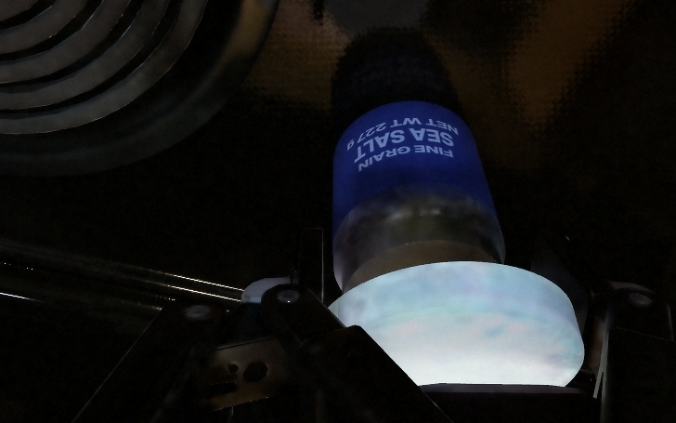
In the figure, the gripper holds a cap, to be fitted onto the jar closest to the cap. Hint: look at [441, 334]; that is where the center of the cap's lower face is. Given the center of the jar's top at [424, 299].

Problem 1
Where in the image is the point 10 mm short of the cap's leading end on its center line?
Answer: [446, 371]
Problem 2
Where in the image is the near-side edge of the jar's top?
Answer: [414, 242]
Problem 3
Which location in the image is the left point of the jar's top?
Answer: [343, 311]
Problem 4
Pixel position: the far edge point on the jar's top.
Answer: [433, 345]
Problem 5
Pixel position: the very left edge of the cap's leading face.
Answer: [317, 348]
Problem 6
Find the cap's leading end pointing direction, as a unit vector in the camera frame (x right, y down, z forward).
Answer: [-0.02, -0.75, 0.66]
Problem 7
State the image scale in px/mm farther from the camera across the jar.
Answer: 1.8
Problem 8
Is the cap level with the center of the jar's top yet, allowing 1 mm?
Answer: no
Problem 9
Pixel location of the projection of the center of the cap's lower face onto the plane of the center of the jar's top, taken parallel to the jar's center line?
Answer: [421, 228]
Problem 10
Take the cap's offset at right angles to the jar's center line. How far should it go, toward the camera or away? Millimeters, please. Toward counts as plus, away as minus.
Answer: -35 mm
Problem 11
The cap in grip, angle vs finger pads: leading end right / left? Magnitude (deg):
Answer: left, 1°
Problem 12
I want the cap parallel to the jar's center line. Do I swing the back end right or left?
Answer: right
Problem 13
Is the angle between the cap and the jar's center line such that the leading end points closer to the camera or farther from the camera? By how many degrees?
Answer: closer, 7°
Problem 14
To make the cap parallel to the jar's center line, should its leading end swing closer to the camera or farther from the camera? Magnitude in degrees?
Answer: farther, 7°
